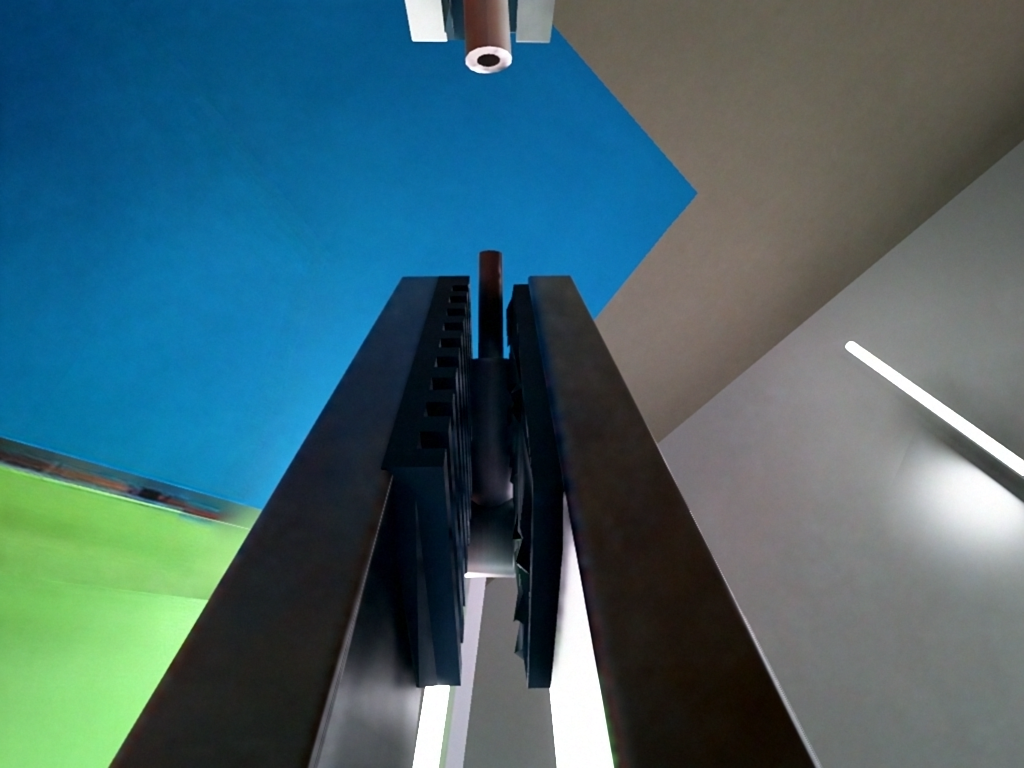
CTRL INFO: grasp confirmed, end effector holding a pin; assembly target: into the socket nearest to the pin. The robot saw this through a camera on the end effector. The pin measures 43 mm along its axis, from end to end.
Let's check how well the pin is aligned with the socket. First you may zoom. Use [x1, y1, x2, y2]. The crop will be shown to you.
[130, 0, 740, 610]
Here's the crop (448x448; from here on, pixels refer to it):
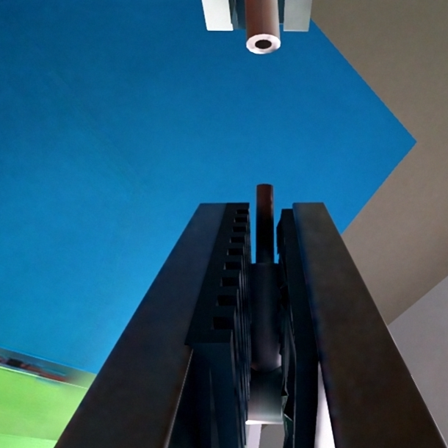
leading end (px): (264, 184)
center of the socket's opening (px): (263, 43)
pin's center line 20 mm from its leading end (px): (265, 293)
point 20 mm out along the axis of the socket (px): (264, 149)
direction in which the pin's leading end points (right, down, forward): [-0.01, -1.00, 0.06]
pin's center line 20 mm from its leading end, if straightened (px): (265, 293)
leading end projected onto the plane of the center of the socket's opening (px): (263, 34)

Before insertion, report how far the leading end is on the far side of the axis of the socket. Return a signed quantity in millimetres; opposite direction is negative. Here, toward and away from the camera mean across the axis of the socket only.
-3

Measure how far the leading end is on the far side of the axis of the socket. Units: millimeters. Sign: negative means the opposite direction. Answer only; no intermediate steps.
-3

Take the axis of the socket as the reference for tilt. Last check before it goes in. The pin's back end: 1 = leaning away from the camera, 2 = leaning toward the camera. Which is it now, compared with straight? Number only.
2

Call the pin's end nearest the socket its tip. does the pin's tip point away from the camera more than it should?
yes
